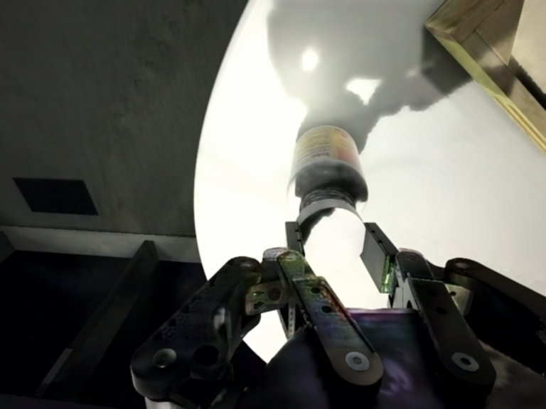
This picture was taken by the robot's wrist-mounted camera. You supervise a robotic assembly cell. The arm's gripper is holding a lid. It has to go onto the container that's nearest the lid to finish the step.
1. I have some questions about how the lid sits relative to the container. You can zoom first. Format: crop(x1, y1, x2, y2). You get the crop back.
crop(250, 180, 390, 320)
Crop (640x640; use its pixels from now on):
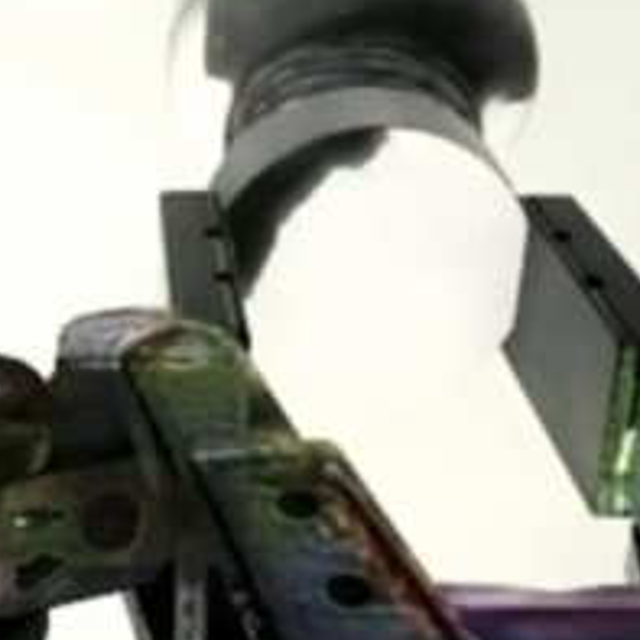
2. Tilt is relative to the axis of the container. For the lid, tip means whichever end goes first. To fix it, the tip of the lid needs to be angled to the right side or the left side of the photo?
It needs to be angled to the right side.
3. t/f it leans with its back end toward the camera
true
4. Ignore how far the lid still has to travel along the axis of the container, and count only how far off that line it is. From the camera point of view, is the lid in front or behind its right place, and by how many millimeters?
In front, 4.8 mm
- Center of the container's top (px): (353, 191)
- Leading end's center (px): (353, 232)
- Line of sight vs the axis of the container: 39°
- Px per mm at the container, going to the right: 7.4
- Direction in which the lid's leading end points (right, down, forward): [-0.01, -0.39, 0.92]
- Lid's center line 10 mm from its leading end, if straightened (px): (355, 285)
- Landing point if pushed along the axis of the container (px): (350, 164)
